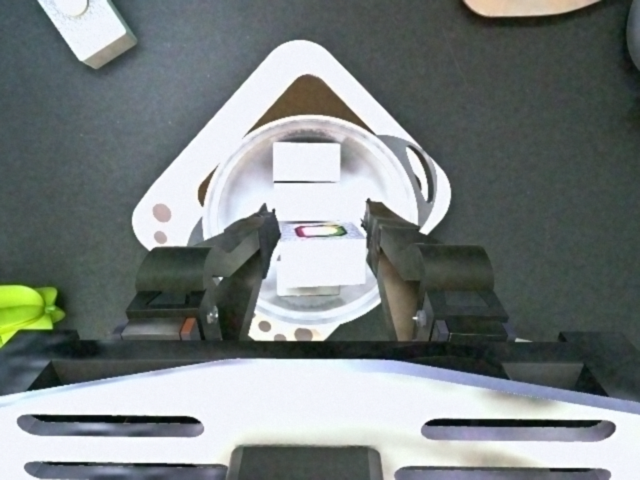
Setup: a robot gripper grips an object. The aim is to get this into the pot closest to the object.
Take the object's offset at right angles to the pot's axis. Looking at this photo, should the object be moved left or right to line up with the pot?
It should be moved left.
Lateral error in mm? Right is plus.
2.8 mm
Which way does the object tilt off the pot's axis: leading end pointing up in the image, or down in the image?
Up
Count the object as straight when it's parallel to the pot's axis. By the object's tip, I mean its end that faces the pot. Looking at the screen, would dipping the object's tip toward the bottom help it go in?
Yes
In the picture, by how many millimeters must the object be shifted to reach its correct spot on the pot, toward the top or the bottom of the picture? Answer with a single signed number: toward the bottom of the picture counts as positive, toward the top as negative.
-8.1 mm
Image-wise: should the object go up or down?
Up
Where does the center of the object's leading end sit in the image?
[318, 242]
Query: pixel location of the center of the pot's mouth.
[312, 226]
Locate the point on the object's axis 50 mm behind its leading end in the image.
[328, 273]
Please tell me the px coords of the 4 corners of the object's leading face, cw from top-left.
[282, 224], [352, 221], [352, 260], [283, 263]
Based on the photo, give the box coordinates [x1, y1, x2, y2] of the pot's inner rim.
[206, 119, 413, 324]
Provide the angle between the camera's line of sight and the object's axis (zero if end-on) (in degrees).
15°
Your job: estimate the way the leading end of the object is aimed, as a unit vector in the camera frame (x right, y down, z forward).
[-0.09, -0.24, 0.97]
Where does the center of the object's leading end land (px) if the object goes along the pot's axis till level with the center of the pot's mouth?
[317, 241]
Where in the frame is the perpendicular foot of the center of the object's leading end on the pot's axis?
[312, 227]
